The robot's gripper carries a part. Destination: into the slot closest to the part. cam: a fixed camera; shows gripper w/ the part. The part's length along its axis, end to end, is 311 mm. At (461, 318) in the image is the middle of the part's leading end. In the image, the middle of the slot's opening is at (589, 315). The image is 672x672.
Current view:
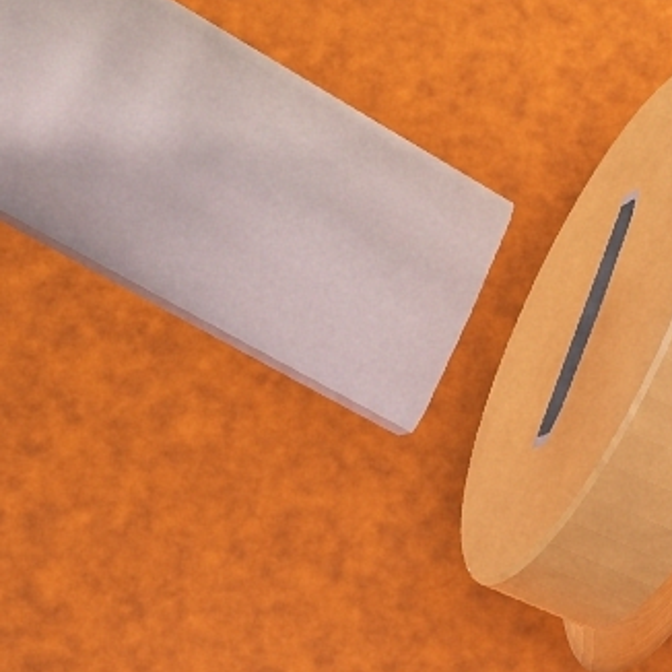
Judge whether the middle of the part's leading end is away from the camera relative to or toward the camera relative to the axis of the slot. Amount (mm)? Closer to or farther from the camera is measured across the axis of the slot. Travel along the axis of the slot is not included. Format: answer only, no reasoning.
toward, 10 mm

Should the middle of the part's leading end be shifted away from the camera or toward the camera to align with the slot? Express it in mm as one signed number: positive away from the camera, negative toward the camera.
10

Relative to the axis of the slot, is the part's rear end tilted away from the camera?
no

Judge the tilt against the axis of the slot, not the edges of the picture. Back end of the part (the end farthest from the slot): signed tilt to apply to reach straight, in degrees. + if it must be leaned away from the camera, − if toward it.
7°
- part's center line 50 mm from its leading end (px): (56, 82)
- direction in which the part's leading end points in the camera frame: [0.77, 0.49, 0.41]
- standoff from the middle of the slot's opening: 16 mm
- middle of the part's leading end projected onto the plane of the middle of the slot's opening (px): (587, 374)
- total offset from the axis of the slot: 12 mm
